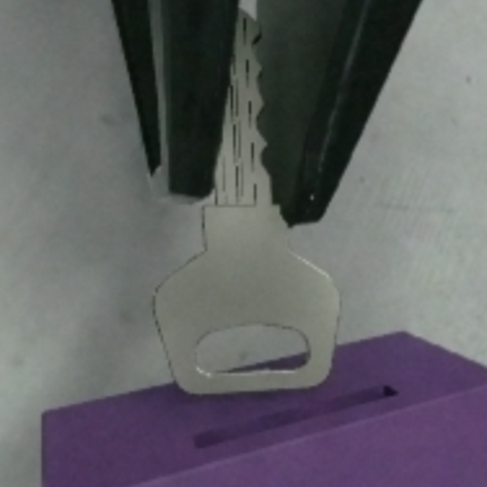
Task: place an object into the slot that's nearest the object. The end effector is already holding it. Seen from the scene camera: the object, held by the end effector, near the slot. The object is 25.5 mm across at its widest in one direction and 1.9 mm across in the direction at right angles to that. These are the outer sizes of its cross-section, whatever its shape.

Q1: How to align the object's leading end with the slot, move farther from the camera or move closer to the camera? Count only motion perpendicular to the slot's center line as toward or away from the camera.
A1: Closer
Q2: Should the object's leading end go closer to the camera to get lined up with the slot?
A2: Yes
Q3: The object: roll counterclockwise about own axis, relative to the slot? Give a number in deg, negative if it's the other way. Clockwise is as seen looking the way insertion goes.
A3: -12
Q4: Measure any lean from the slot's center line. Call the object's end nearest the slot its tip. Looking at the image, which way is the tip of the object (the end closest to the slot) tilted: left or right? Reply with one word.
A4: left
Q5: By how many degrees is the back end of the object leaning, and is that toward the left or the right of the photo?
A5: 5°, toward the right.
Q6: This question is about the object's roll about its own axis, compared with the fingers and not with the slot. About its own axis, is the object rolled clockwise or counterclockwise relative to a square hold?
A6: Clockwise
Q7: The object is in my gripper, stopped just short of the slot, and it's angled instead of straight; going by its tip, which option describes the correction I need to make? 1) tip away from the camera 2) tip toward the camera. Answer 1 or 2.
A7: 1
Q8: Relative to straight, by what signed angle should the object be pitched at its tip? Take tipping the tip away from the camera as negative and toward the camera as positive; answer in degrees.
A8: -12°
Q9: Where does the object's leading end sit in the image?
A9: [255, 391]
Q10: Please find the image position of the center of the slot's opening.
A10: [300, 413]
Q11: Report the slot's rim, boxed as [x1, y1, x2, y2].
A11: [189, 384, 400, 449]
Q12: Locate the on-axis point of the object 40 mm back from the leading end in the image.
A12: [236, 91]
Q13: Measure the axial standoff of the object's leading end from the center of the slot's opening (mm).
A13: 1 mm
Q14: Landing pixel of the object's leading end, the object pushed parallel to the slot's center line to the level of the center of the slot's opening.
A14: [257, 399]
